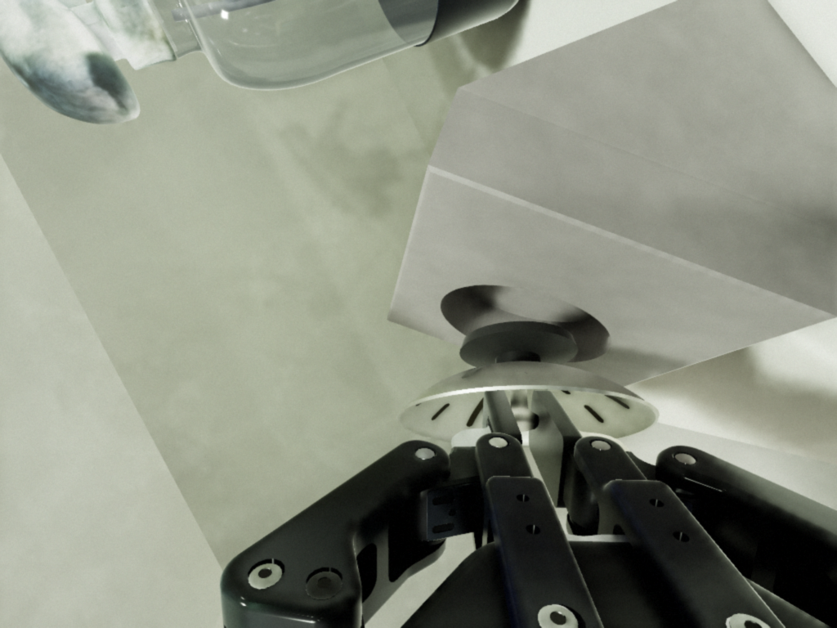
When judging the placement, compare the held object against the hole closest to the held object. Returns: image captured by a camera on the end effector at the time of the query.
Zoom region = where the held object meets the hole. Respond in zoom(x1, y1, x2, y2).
zoom(270, 190, 620, 540)
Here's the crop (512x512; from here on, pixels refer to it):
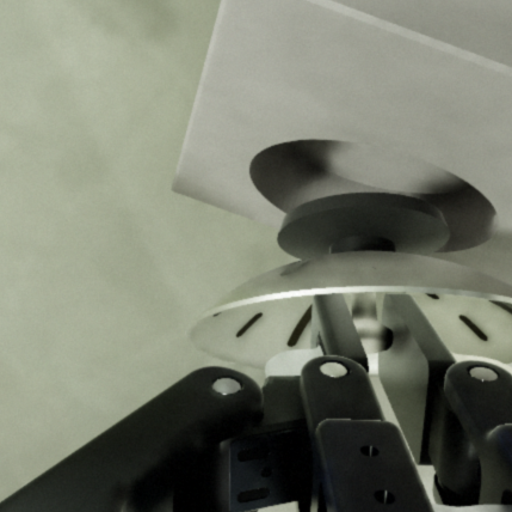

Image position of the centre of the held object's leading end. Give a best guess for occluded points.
(360, 225)

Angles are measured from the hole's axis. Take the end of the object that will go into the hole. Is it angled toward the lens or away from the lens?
Away from the lens

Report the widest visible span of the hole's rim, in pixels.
255 px

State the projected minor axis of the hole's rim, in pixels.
98 px

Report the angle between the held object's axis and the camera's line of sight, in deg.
68 degrees

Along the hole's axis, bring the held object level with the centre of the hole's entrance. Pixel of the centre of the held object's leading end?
(367, 201)

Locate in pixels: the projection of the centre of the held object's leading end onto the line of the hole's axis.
(360, 227)

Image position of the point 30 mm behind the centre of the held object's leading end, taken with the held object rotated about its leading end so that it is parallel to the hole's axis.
(331, 341)

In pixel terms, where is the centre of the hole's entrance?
(367, 202)

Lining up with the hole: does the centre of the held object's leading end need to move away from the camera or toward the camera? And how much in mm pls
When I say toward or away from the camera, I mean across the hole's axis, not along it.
Away, 1 mm

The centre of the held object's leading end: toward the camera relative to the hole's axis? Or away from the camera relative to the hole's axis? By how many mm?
Toward, 1 mm

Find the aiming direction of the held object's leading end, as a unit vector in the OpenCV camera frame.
[0.04, -0.90, 0.43]

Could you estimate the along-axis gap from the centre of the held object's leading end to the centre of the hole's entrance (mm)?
7 mm
